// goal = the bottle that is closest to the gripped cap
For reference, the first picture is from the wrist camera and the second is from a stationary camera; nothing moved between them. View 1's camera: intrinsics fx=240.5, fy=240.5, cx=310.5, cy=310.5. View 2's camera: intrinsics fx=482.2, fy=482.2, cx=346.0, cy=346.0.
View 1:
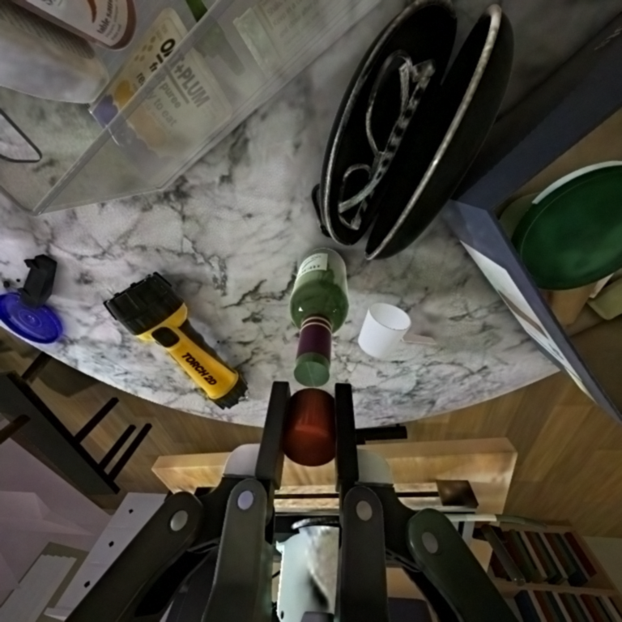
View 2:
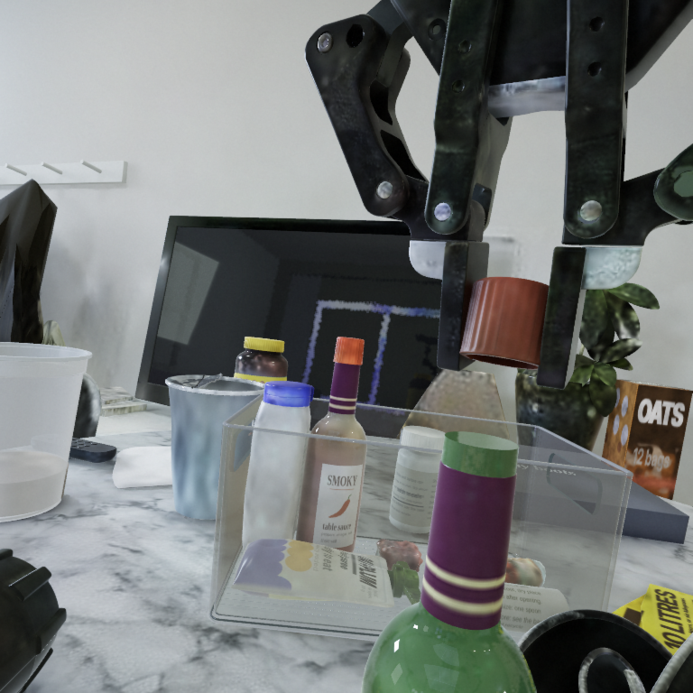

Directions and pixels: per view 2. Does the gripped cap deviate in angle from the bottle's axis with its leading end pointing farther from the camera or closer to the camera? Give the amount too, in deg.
8° closer

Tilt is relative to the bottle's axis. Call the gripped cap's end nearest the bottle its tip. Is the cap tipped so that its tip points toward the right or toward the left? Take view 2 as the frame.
Its tip points toward the left.

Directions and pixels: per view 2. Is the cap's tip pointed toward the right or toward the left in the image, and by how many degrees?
Toward the left, 3°

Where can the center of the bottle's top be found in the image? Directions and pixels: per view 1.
(311, 375)

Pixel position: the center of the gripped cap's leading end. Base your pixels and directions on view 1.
(312, 407)

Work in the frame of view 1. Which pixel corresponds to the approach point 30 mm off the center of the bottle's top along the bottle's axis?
(306, 423)

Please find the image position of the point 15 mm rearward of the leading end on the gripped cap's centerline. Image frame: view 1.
(310, 433)

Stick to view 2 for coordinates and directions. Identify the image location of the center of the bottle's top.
(481, 439)

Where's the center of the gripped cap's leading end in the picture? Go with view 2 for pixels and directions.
(501, 362)

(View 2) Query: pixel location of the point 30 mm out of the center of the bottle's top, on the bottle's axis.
(494, 335)

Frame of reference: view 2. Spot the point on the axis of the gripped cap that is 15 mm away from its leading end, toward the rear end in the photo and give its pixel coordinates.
(511, 310)

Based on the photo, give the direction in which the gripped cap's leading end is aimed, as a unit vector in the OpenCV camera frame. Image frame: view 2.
[-0.21, 0.98, -0.08]

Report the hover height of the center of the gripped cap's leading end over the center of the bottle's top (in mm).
22.6

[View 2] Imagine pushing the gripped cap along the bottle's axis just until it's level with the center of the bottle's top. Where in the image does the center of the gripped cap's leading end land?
(491, 440)

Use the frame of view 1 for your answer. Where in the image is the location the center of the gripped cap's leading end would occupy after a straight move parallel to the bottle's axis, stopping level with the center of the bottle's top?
(315, 372)

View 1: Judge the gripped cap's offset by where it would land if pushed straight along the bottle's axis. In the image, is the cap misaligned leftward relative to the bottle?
No

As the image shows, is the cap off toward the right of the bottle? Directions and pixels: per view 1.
Yes
